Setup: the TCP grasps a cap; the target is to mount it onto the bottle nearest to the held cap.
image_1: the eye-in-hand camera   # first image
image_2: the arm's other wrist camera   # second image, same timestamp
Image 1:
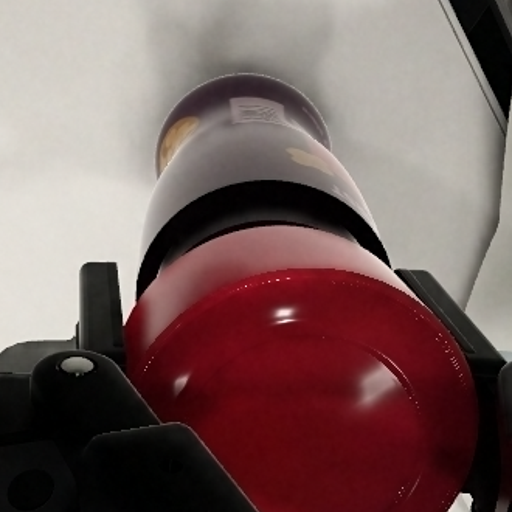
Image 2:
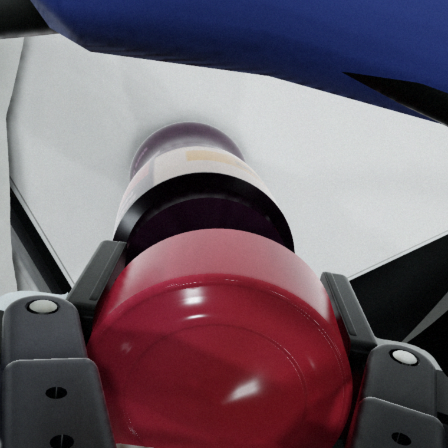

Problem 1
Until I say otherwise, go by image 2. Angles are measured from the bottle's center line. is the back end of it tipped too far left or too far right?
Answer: left
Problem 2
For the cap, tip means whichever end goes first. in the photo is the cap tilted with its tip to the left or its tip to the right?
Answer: right
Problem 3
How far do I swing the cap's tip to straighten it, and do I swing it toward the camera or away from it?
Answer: 3°, away from the camera
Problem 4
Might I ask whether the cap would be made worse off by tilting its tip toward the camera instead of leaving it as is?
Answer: Yes
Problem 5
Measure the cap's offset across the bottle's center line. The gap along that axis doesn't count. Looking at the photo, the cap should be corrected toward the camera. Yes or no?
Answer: Yes
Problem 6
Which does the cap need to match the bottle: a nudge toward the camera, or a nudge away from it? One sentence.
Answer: It needs a nudge toward the camera.
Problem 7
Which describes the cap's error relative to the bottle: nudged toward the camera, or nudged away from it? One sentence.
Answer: It's nudged away from the camera.
